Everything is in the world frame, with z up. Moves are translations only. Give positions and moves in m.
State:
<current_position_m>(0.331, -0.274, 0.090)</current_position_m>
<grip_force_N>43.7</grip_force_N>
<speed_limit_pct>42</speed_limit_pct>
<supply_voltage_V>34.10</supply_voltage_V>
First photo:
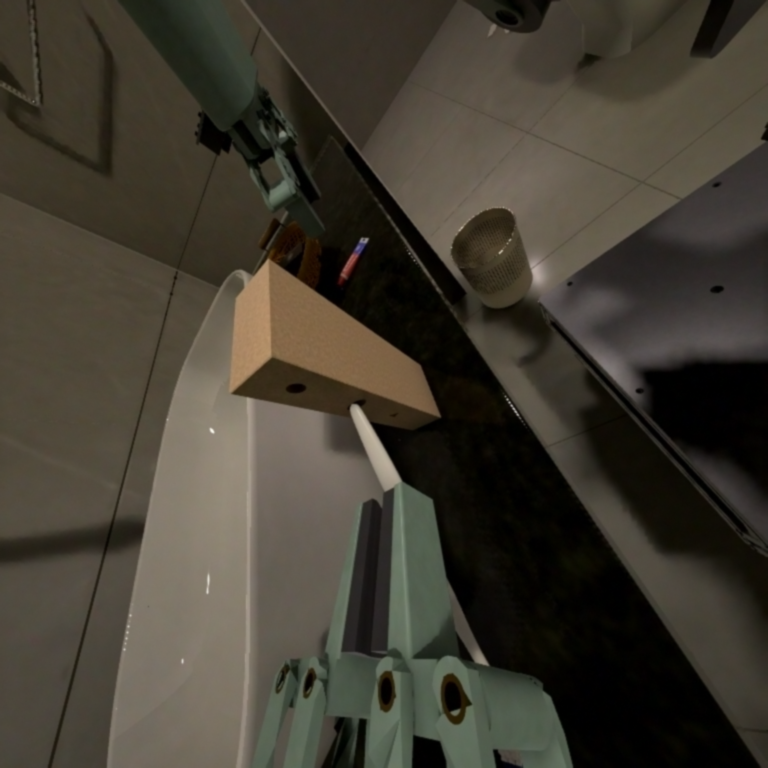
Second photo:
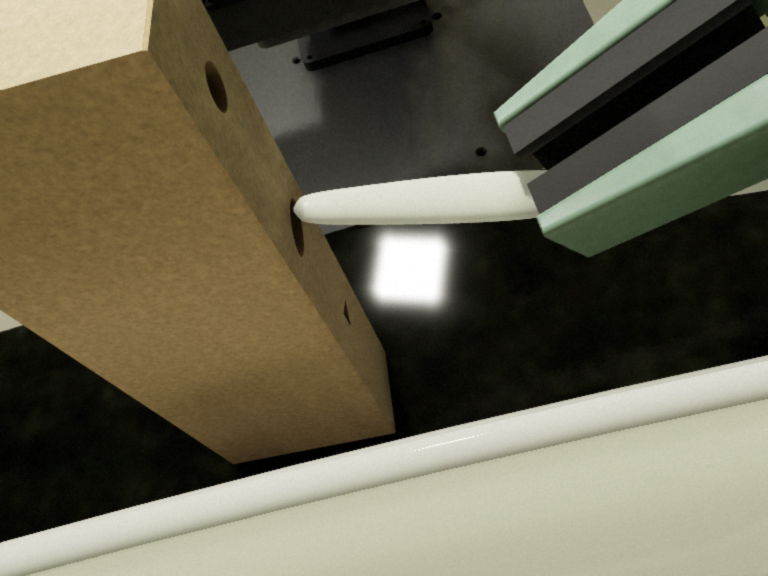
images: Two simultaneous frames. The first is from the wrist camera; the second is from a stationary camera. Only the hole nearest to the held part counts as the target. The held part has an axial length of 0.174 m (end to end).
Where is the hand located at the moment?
(0.331, -0.274, 0.090)

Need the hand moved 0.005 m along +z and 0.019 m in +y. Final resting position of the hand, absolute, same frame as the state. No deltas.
(0.331, -0.255, 0.095)

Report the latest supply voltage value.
34.10 V
